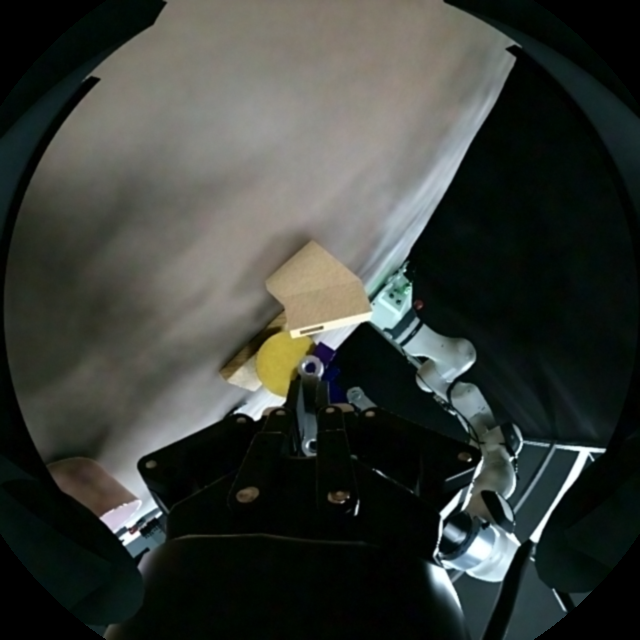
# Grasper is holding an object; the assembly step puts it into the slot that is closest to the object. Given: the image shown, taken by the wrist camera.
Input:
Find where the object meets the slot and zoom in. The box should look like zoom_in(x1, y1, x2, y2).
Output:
zoom_in(230, 290, 420, 480)
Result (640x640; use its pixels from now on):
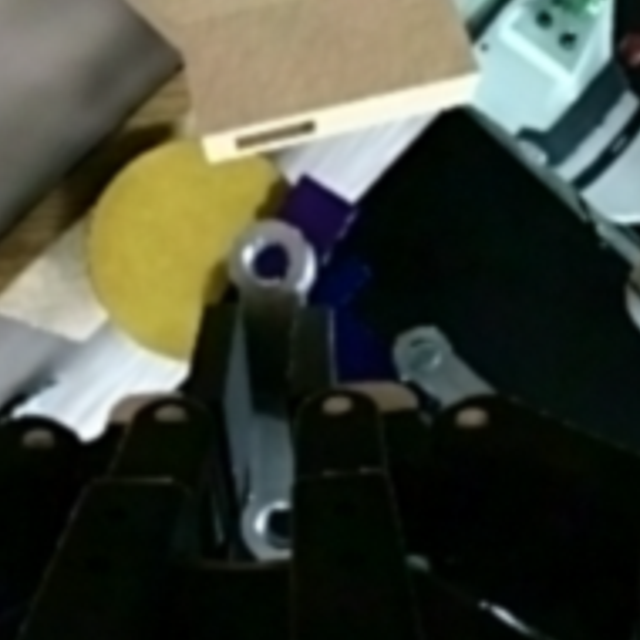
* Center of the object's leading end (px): (269, 221)
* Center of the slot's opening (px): (275, 135)
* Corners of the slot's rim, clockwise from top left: (234, 138), (315, 119), (315, 132), (237, 151)
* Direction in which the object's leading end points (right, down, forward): [-0.05, -0.96, 0.26]
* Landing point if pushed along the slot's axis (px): (246, 128)
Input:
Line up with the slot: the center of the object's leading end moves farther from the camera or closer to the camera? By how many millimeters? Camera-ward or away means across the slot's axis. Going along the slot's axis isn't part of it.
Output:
Farther, 7.0 mm
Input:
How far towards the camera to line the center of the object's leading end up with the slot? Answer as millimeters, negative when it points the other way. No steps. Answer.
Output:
-7.0
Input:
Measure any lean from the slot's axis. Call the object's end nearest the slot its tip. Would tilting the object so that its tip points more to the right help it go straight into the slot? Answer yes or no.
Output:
no
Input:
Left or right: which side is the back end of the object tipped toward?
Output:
Left
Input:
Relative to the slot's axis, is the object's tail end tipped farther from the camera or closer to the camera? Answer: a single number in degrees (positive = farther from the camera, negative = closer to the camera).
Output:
9
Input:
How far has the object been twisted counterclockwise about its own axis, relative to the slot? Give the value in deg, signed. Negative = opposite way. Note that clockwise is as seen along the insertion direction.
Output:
12
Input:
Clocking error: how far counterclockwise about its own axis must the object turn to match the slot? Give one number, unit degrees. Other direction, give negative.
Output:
-12
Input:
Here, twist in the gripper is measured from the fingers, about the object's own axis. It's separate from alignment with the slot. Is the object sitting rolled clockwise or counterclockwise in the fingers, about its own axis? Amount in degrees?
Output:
Counterclockwise, 10°
